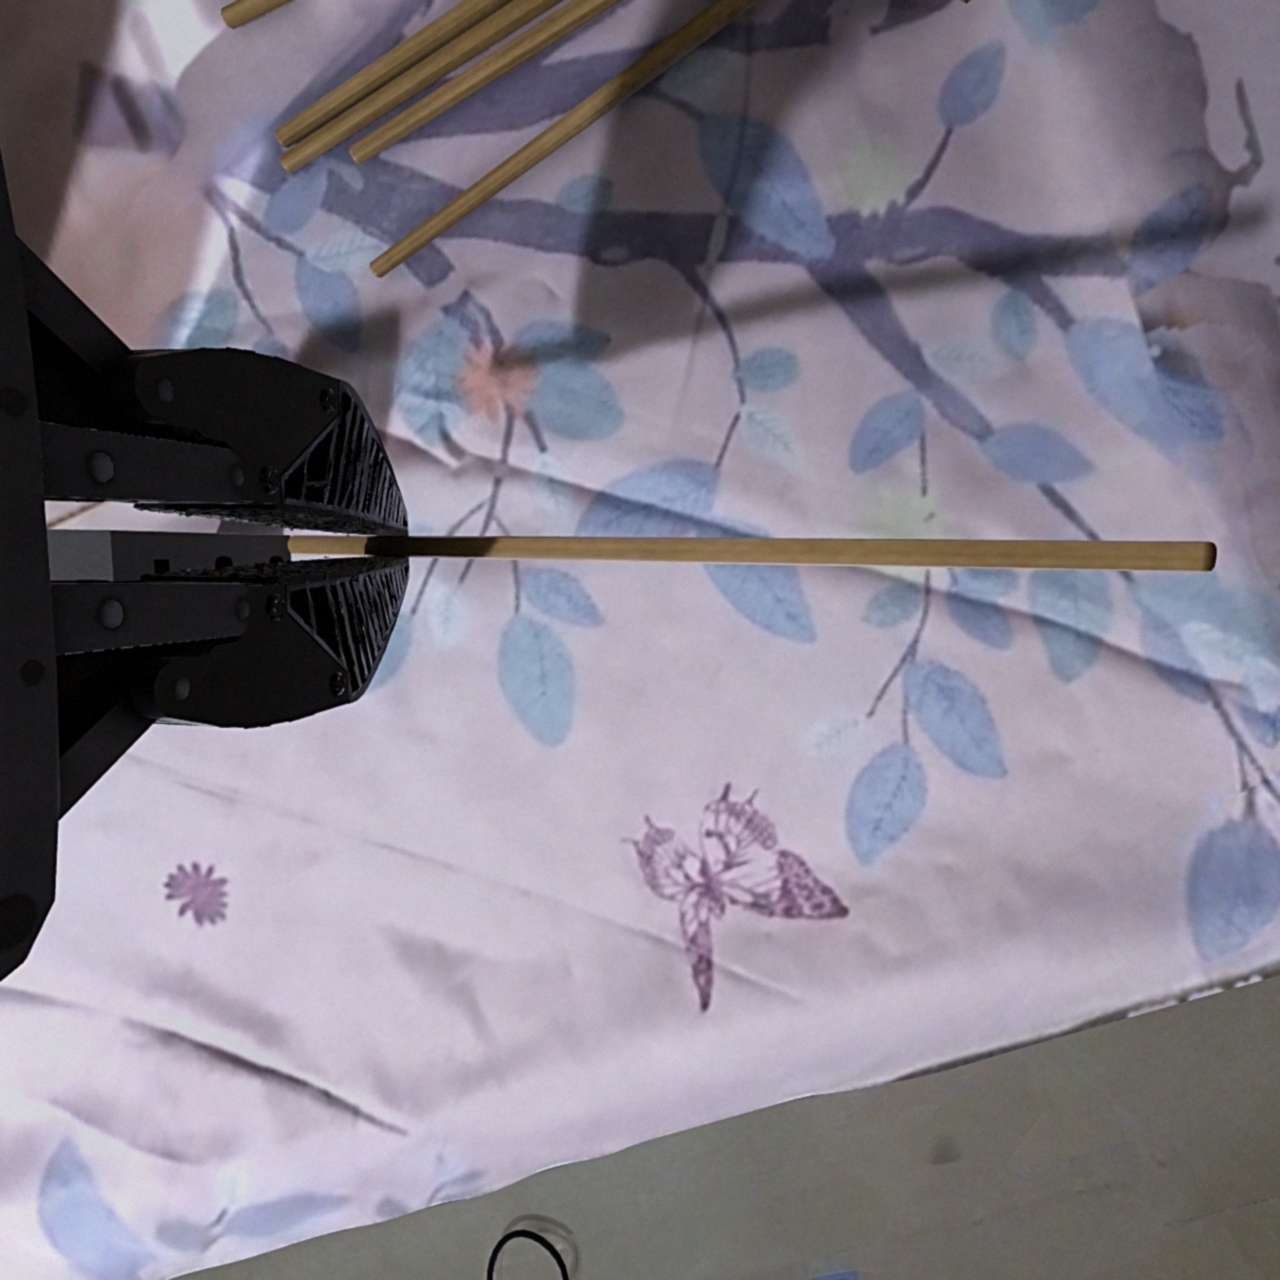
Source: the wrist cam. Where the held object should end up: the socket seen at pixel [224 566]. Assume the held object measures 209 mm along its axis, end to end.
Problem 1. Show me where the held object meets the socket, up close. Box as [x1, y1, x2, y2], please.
[120, 370, 430, 680]
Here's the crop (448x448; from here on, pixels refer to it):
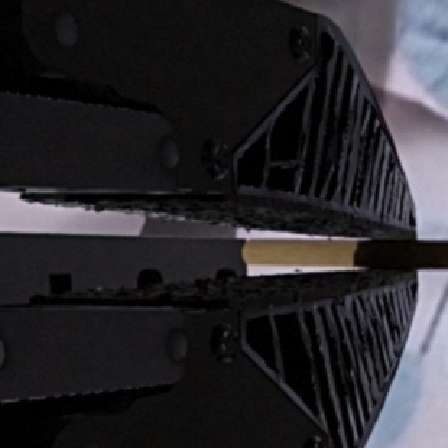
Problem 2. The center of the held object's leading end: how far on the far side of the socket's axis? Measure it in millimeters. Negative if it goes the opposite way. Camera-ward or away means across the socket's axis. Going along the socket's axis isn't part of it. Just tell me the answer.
-6.5
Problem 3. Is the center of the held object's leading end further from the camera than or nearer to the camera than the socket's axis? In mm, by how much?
6.5 mm nearer
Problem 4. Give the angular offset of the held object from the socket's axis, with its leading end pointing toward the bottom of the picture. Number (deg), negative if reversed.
0
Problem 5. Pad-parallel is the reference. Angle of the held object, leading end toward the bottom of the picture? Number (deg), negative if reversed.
0
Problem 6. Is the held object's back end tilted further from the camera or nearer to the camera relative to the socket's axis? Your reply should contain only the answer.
further
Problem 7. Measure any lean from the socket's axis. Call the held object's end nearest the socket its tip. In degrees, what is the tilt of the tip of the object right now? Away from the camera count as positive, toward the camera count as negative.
-3°
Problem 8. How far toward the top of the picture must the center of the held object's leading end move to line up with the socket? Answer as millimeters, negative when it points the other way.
-6.3
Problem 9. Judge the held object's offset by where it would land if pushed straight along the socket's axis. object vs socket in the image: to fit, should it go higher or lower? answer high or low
low
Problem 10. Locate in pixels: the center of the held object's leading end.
(249, 253)
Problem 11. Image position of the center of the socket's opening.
(150, 284)
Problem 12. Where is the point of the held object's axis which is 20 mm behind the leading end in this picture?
(343, 254)
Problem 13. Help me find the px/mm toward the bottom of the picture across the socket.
5.1
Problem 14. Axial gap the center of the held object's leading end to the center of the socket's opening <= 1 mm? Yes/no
no
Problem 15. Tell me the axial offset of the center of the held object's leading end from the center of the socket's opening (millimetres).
30.9
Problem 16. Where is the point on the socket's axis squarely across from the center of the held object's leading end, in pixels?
(276, 287)
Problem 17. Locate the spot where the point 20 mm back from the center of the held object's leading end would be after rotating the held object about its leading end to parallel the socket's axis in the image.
(339, 254)
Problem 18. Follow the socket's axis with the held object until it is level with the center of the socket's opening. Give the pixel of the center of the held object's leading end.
(121, 250)
